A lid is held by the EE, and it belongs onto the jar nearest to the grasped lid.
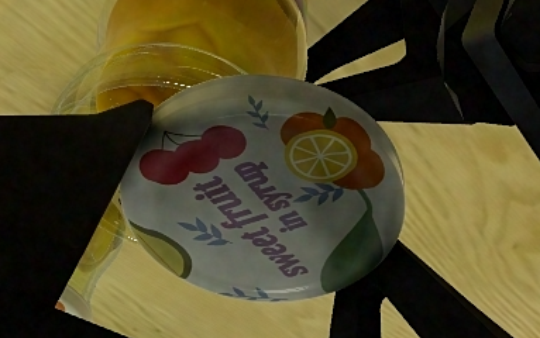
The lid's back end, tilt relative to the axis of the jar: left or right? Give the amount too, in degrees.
1 degree left
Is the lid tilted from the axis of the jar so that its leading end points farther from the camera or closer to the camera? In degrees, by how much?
1 degree farther
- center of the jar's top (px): [164, 180]
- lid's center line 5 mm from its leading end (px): [259, 209]
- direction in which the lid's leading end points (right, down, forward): [0.11, -0.67, 0.73]
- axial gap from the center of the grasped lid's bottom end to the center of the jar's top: 1.6 mm
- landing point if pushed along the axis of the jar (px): [261, 188]
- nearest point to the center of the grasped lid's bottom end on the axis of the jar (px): [163, 185]
